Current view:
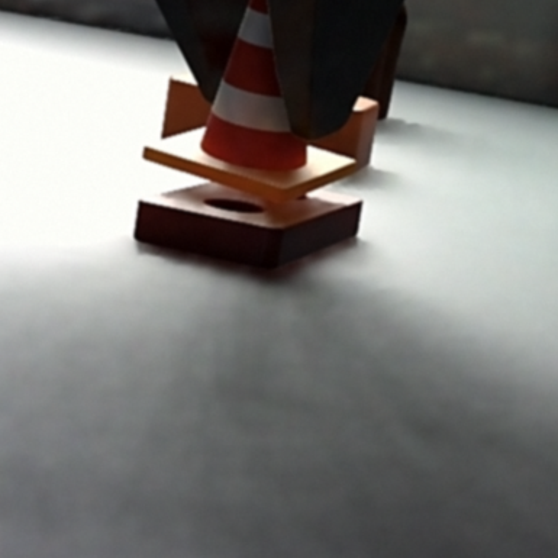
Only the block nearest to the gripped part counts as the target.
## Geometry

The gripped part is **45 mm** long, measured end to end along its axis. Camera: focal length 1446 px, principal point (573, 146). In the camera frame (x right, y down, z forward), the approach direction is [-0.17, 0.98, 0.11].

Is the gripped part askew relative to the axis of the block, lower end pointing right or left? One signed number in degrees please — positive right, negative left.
-1

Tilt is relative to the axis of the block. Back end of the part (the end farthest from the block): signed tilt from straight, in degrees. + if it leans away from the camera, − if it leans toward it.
-8°

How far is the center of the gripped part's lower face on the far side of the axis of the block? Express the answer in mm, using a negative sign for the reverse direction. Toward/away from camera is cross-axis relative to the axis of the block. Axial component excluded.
5

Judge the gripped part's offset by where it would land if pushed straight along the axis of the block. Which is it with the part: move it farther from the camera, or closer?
Move it closer to the camera, 5 mm.

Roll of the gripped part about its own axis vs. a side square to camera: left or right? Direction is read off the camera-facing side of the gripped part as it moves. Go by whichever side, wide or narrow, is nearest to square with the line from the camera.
left

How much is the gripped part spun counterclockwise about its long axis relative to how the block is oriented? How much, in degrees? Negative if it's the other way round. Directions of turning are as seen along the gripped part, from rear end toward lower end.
-6
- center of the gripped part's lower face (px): (251, 167)
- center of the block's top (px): (258, 198)
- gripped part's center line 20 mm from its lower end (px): (270, 59)
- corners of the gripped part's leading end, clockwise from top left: (138, 159), (224, 133), (356, 174), (282, 205)
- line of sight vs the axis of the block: 80 degrees
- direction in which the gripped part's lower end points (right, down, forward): [-0.21, 0.95, 0.24]
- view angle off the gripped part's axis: 73 degrees
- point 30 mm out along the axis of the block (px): (284, 29)
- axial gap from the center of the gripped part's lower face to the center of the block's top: 5 mm
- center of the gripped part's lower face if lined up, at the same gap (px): (262, 173)
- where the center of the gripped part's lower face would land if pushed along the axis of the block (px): (247, 192)
